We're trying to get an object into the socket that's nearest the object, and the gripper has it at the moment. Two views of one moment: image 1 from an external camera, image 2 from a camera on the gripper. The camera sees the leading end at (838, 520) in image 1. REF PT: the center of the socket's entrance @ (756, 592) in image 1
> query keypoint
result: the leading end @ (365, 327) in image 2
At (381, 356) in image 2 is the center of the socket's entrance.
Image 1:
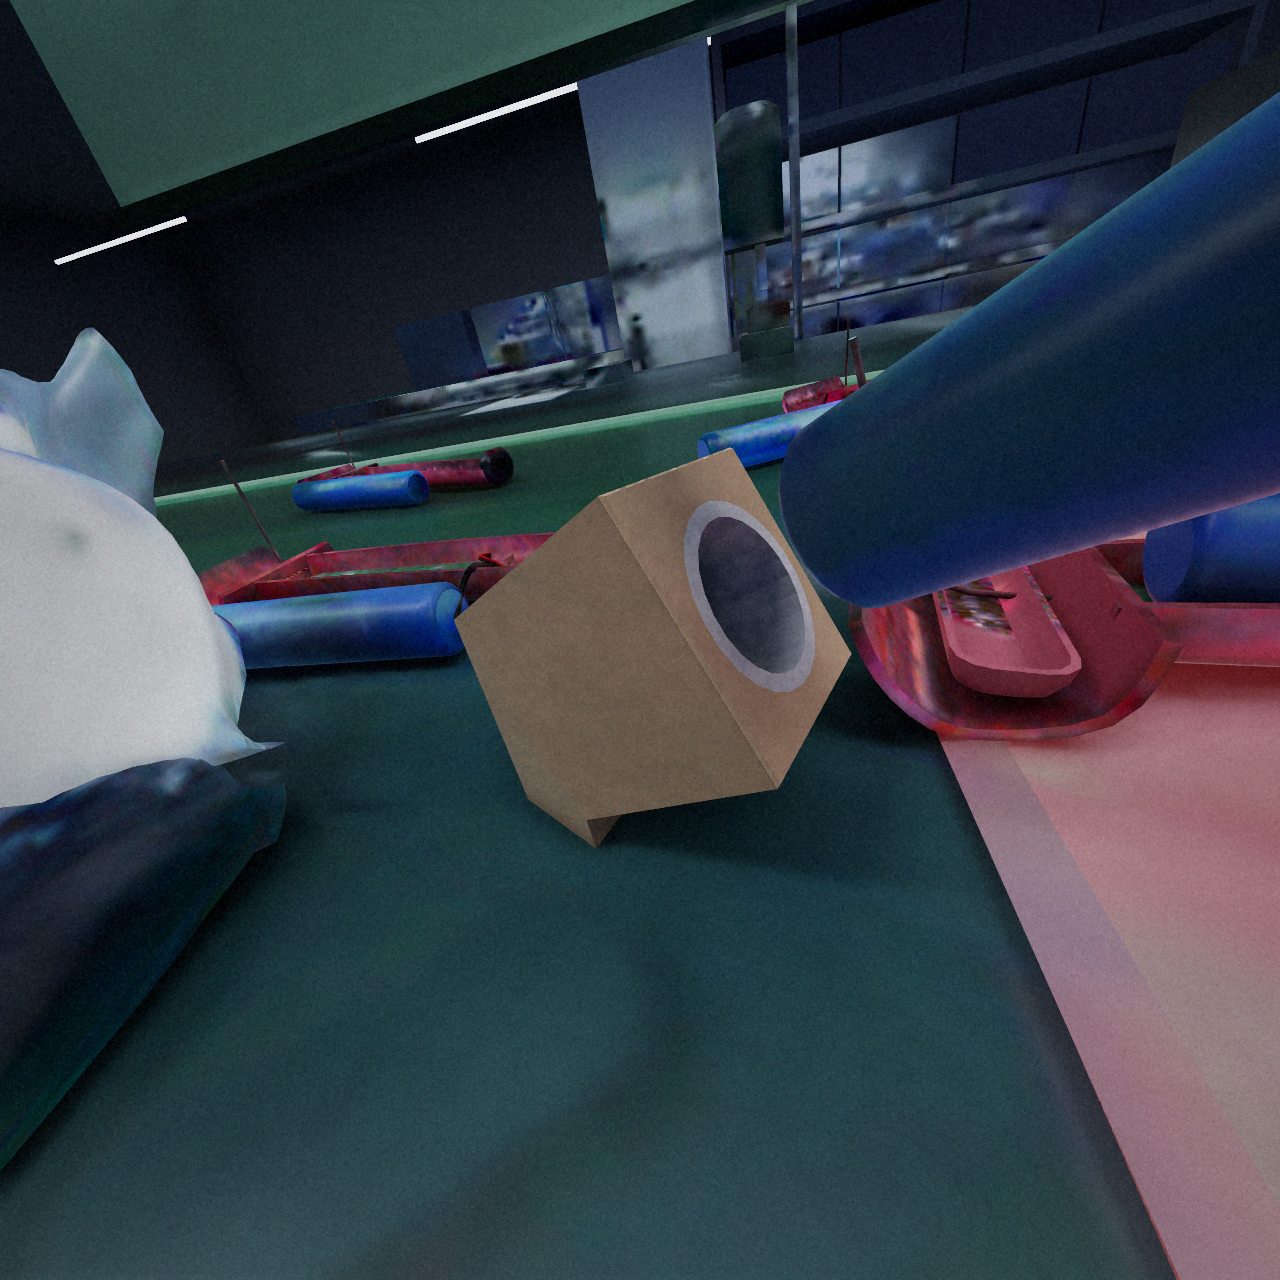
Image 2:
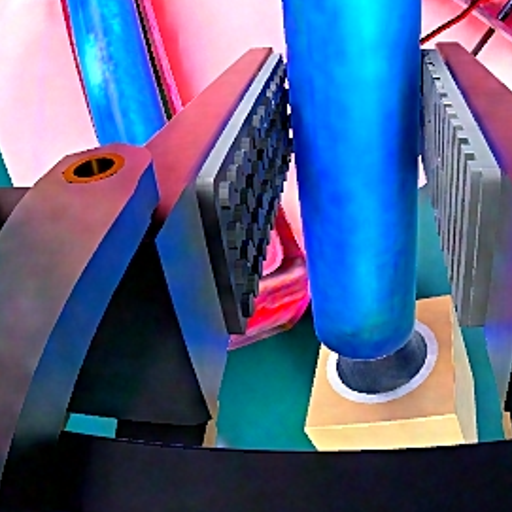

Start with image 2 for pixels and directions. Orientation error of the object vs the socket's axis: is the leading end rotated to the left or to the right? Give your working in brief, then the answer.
Leading end at (365, 327)
50 mm back along its center line: (356, 145)
If it were straight, that would be at (295, 152)
The difference has a component of 59.1 px to the right
At about 5.07 px/mm, that's 59.1 / 5.07 = 11.7 mm
Its back end leans asin(11.7 / 50) = 14° that way, so its leading end points to the left
Answer: Left

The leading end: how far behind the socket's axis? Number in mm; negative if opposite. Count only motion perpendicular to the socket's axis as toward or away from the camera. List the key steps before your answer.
Image 2: leading end at (365, 327), socket at (381, 356)
Image 1: leading end at (838, 520), socket at (756, 592)
Let g be the gap along the axis, d the offset away from image 2's camera, and s the offset to the right in image 2
s ≈ -0.9 mm
In image 2 it looks 8.2 mm out along the axis: 0.69 g + 0.72 d = 8.2
In image 1 it looks -3.8 mm across the axis (down is positive): 0.87 d + 0.5 s = -3.8
Solving: g = 15.9 mm, d = -3.9 mm
Answer: -3.9
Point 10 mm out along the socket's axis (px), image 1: (814, 564)
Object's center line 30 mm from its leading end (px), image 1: (1144, 374)
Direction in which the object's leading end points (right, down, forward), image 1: [-0.51, 0.21, 0.83]
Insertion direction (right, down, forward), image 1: [-0.66, 0.33, 0.68]
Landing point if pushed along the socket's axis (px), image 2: (381, 367)
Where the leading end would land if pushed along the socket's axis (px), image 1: (741, 571)

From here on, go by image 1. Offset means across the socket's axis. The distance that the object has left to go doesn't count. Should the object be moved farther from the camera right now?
Yes

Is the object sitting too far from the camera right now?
No
